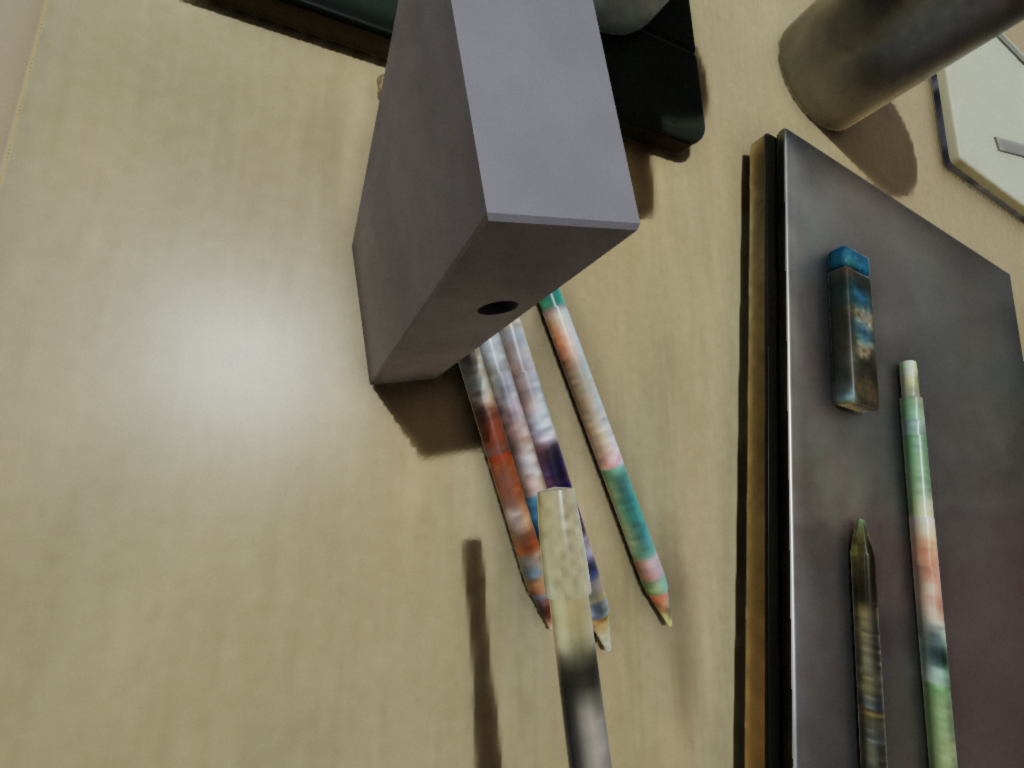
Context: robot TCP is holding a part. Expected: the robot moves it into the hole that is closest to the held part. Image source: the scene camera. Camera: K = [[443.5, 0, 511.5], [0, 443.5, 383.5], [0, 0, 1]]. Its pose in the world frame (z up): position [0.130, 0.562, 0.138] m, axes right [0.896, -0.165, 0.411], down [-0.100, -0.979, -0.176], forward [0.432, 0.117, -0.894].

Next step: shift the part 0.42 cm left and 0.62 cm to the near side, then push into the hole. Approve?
Not yet. That move goes the wrong way. Tilt the part's back end 3° right and 5° to the far side, pivoting on its leading end. Shift the part 0.42 cm left and 0.62 cm to the far side. Then slide it straight in.
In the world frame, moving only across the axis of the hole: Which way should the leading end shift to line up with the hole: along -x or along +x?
-x
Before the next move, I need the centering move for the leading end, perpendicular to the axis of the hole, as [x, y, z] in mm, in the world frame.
[-0.9, 0.0, -7.5]
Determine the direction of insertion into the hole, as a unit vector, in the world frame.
[0.00, 1.00, 0.00]
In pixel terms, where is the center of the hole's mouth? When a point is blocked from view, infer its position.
(497, 308)
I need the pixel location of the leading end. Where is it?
(554, 486)
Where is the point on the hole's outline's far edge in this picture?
(499, 313)
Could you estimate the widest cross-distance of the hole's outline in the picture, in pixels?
42 px
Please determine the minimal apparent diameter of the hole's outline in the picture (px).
12 px
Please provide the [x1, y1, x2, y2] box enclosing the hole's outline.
[477, 301, 518, 314]
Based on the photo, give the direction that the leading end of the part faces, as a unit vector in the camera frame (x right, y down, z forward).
[-0.11, -0.97, 0.21]
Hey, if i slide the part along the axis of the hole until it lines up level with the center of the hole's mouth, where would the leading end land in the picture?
(520, 292)
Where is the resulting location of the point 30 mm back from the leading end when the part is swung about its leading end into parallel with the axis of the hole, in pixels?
(591, 694)
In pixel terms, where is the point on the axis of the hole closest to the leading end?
(527, 486)
